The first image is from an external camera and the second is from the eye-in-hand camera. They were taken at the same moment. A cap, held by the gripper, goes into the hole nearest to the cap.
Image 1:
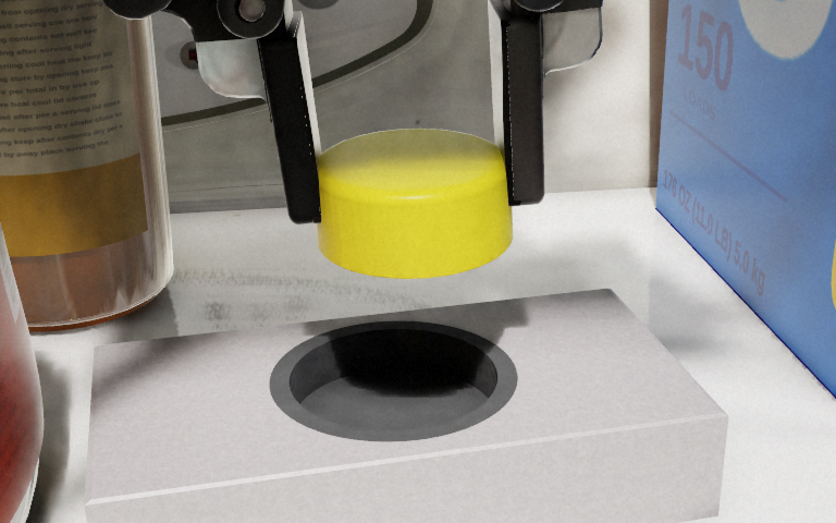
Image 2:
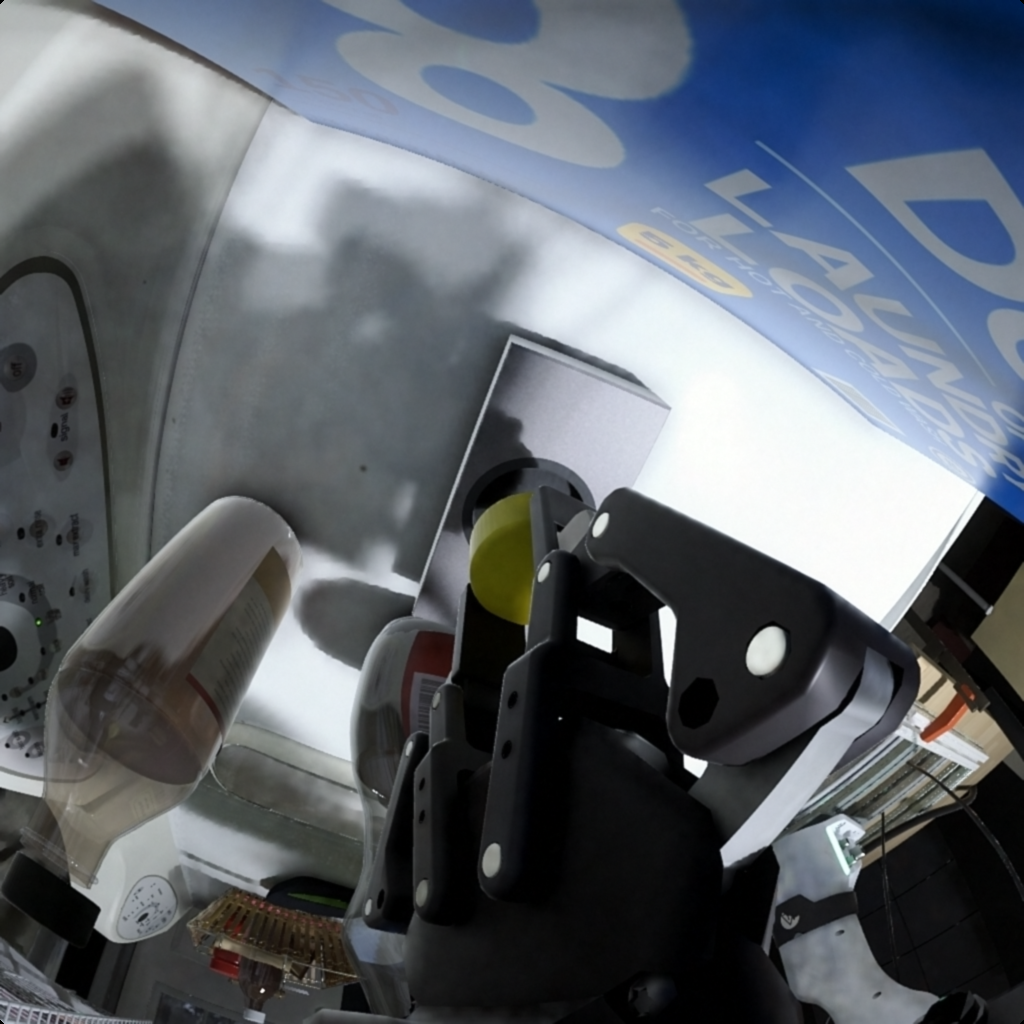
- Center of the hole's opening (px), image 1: [393, 375]
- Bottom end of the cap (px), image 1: [415, 236]
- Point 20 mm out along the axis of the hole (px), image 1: [391, 288]
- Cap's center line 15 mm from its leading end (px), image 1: [412, 167]
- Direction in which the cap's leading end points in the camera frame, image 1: [0.03, 0.90, 0.43]
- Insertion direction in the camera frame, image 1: [0.01, 0.92, 0.39]
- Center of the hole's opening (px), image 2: [529, 521]
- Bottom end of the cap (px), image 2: [531, 546]
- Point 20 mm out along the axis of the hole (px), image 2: [532, 548]
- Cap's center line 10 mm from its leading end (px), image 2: [533, 564]
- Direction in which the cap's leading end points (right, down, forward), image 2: [-0.03, -0.49, 0.87]
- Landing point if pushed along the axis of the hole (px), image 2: [527, 505]
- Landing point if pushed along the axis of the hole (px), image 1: [417, 365]
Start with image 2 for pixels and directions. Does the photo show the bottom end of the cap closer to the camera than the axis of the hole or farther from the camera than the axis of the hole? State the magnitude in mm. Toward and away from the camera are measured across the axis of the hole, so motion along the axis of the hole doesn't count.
Closer, 6.5 mm
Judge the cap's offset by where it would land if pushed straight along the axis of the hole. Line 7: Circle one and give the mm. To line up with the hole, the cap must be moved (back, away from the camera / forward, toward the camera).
Back, away from the camera, 6.5 mm
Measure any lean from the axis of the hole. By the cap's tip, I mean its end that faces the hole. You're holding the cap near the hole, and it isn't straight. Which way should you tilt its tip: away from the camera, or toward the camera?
away
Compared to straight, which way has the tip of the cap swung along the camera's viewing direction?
Toward the camera
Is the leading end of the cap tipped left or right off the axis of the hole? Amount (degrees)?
Left, 1.1 deg
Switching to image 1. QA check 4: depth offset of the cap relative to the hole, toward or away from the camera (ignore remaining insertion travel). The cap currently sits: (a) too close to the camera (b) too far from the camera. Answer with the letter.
b
